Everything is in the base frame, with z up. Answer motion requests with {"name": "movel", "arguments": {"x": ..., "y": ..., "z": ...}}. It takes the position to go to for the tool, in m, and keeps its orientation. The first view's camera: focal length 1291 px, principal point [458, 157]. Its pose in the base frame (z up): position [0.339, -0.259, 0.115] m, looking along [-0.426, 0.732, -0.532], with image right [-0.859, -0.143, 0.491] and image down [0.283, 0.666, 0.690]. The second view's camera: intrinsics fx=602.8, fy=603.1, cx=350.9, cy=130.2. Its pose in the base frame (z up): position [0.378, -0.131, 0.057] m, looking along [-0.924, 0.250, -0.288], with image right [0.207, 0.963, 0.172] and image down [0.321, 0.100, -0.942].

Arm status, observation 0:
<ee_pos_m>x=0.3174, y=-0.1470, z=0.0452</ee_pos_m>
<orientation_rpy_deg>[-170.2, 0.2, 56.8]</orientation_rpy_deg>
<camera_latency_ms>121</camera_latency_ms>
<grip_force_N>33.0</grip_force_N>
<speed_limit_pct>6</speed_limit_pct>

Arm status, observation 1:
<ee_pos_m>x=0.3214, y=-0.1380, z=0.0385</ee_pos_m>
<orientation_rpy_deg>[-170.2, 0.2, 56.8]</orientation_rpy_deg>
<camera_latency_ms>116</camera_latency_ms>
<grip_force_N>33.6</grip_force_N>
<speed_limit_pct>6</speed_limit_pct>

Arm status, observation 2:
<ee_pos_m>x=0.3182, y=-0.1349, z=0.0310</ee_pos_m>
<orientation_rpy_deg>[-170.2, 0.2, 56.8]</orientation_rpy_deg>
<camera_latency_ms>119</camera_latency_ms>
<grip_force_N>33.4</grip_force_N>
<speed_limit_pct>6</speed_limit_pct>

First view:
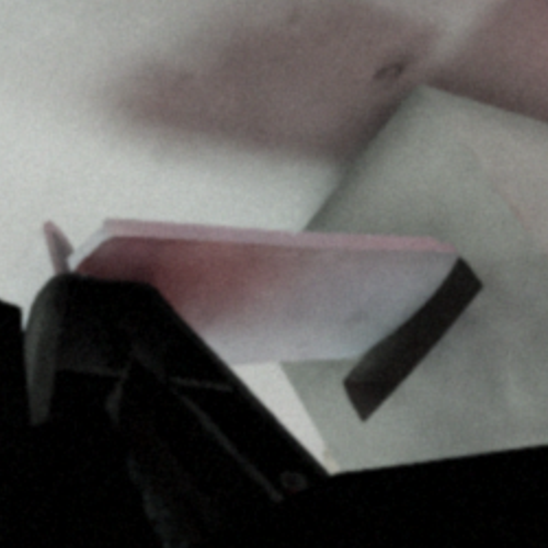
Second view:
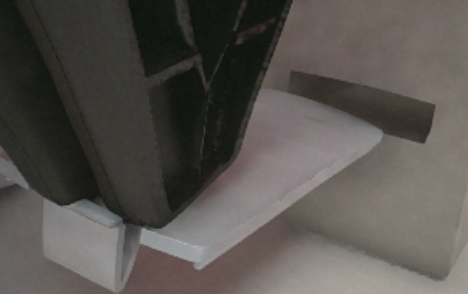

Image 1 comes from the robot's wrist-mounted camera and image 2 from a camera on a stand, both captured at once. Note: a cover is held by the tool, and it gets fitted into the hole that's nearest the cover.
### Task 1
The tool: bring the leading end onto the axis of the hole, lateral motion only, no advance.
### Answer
{"name": "movel", "arguments": {"x": 0.3212, "y": -0.1307, "z": 0.0334}}
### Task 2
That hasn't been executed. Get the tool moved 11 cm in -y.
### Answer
{"name": "movel", "arguments": {"x": 0.3182, "y": -0.2449, "z": 0.0310}}
